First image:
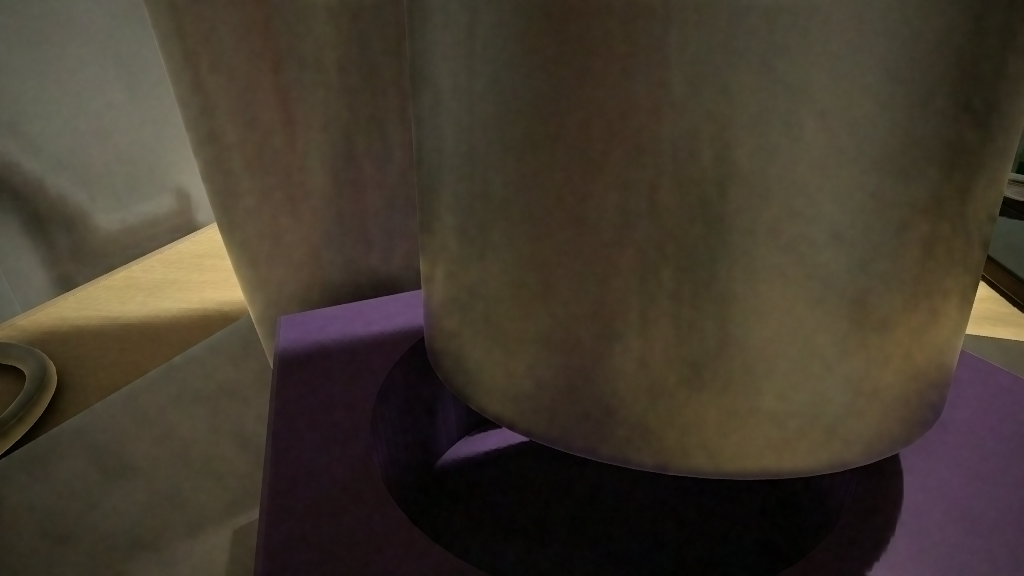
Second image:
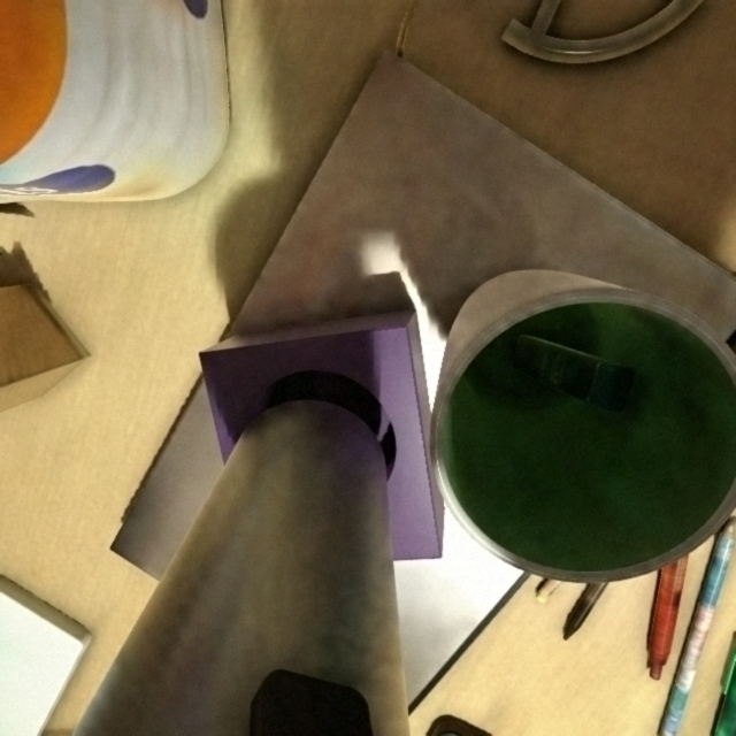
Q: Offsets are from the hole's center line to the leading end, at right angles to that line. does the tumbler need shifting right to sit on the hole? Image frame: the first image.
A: no

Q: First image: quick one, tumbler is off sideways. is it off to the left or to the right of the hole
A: to the right

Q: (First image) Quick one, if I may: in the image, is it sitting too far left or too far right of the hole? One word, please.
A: right

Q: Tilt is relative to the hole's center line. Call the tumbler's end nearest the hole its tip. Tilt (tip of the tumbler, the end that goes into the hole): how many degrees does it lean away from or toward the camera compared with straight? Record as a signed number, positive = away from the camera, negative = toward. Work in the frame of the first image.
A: -10°

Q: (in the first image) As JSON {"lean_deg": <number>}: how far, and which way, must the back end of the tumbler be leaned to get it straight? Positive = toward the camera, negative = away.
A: {"lean_deg": 10}

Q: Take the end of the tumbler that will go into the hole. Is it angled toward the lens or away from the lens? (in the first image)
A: Toward the lens
